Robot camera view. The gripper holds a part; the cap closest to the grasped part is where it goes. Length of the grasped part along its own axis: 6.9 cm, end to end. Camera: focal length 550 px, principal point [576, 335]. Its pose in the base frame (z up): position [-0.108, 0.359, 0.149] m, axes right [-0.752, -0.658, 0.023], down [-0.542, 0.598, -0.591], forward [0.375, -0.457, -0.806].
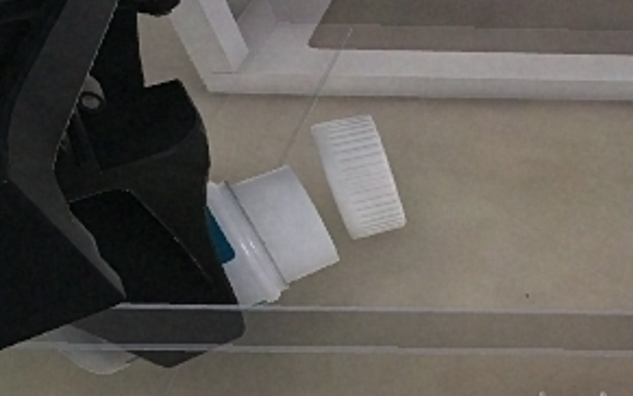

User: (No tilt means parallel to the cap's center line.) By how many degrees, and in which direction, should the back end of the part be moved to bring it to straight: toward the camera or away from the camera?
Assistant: 11°, away from the camera
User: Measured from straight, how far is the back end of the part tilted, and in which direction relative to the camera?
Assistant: 11°, toward the camera
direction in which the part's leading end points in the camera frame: [0.80, -0.47, 0.37]
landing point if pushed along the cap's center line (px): [340, 208]
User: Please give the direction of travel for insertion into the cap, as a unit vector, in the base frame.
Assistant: [-0.42, -0.91, 0.00]
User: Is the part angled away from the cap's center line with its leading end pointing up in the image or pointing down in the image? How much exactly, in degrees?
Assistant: up, 8°
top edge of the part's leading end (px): [287, 165]
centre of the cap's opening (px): [332, 184]
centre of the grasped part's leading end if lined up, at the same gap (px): [306, 190]
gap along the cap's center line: 8.0 mm
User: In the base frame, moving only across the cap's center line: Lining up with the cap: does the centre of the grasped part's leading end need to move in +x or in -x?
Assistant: +x
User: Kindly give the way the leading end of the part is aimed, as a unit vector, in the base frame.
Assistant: [-0.21, -0.98, 0.00]
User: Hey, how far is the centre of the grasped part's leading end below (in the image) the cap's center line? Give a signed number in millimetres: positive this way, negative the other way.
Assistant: 7.4
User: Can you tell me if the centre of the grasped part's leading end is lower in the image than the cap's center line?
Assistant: yes
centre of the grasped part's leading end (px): [313, 214]
